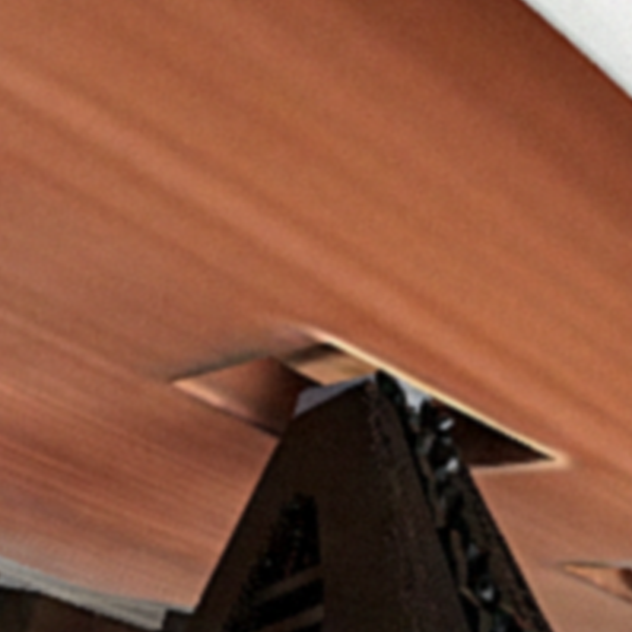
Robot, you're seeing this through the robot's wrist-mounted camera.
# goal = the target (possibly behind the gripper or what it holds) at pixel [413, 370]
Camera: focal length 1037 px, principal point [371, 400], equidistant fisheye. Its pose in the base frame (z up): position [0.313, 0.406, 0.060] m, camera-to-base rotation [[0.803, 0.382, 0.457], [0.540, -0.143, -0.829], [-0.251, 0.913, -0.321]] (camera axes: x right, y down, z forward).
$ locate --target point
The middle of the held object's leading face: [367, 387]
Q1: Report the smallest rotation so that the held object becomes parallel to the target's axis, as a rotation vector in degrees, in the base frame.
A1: [3, 0, 0]
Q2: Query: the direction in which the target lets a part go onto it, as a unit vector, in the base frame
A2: [0.00, 0.00, -1.00]
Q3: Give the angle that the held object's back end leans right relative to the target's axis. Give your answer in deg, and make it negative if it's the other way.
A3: 1
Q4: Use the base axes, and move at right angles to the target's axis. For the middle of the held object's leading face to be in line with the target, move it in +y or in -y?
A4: +y
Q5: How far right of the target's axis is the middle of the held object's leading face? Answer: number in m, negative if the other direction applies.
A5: -0.0048
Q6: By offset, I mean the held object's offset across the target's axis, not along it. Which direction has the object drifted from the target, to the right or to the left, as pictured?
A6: It has drifted to the left.
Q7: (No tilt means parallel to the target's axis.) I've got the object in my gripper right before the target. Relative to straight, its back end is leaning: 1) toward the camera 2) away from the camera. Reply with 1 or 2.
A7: 1
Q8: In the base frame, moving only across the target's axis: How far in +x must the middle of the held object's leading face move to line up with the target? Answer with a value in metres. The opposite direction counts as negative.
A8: 0.0042
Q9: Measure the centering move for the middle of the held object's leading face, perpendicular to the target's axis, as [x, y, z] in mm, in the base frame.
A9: [4.2, 2.2, 0.0]
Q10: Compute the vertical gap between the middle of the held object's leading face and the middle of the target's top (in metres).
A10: 0.0037
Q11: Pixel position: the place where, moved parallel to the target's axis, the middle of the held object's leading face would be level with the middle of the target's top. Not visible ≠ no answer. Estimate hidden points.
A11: [375, 358]
